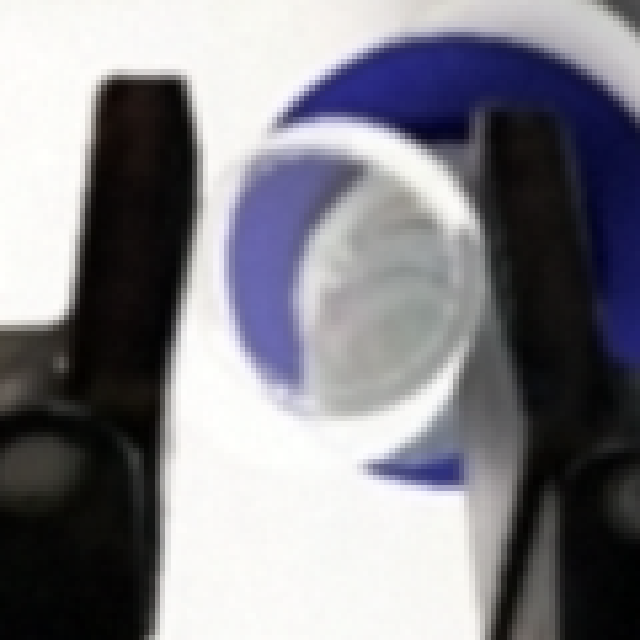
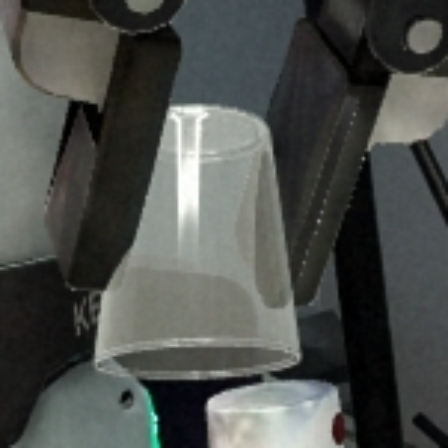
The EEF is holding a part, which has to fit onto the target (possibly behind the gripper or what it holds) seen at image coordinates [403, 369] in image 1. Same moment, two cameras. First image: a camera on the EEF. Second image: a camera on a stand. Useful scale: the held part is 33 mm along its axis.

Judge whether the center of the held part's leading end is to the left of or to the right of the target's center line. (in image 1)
Left
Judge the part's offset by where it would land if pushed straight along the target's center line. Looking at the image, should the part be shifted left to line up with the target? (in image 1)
No
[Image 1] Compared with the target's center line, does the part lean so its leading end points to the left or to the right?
Left
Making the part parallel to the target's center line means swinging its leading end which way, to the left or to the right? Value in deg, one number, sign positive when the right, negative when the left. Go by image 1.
11.2
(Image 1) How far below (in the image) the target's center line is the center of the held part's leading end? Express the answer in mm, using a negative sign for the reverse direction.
-6
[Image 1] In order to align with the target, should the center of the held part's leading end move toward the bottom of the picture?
Yes
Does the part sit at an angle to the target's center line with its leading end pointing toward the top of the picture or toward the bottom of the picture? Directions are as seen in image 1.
Down
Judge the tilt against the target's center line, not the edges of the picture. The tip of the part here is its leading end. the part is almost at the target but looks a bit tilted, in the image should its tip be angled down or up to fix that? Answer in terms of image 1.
its tip should be angled up.
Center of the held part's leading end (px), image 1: (308, 306)
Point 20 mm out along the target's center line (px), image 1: (377, 426)
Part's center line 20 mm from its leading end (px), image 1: (324, 284)
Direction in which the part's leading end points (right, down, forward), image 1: [-0.09, 0.22, 0.97]
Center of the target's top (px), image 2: (272, 393)
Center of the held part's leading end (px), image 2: (198, 363)
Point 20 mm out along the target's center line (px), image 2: (259, 243)
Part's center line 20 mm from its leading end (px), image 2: (197, 218)
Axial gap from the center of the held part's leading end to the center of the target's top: 5 mm
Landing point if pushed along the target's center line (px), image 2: (201, 398)
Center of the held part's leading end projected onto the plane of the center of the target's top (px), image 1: (316, 296)
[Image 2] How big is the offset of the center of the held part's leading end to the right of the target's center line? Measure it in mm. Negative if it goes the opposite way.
-9
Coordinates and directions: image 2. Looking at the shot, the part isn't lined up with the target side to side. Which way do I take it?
Right
